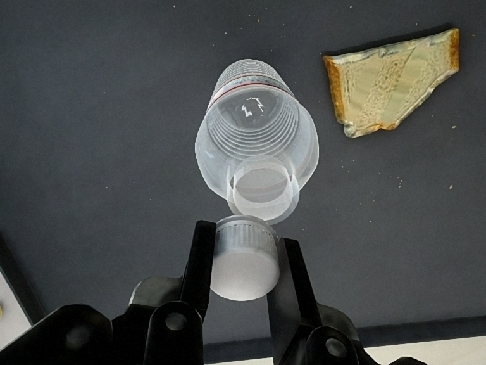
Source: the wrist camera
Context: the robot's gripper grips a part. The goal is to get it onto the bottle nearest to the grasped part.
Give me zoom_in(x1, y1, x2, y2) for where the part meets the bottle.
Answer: zoom_in(130, 120, 350, 340)
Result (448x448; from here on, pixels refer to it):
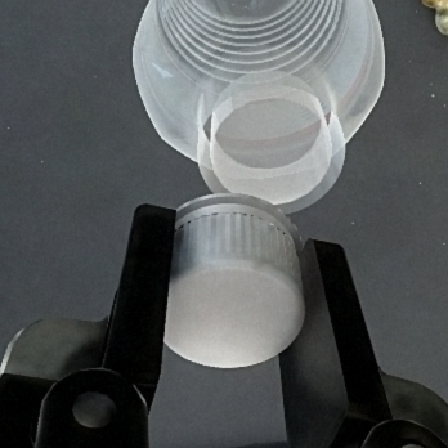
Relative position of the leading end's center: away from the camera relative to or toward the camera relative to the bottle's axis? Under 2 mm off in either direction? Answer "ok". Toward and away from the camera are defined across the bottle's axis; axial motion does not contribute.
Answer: Away
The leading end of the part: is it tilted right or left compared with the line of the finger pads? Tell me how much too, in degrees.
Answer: 0 degrees
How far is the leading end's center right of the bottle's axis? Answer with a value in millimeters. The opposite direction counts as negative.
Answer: -9.1
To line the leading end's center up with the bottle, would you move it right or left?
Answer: Right
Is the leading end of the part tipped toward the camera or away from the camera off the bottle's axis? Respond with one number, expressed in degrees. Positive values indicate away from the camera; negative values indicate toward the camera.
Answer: -5
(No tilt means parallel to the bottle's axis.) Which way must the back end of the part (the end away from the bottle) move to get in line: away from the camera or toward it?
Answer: Toward it
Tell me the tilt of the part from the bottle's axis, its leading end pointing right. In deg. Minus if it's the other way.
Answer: 0
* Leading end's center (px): (227, 251)
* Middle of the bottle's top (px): (271, 153)
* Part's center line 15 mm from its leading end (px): (228, 312)
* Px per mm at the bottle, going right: 5.5
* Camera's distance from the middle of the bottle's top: 12.2 cm
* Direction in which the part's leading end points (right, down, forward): [-0.01, -0.51, 0.86]
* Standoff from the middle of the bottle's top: 6.1 mm
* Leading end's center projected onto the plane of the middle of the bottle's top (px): (227, 231)
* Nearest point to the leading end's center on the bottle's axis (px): (273, 170)
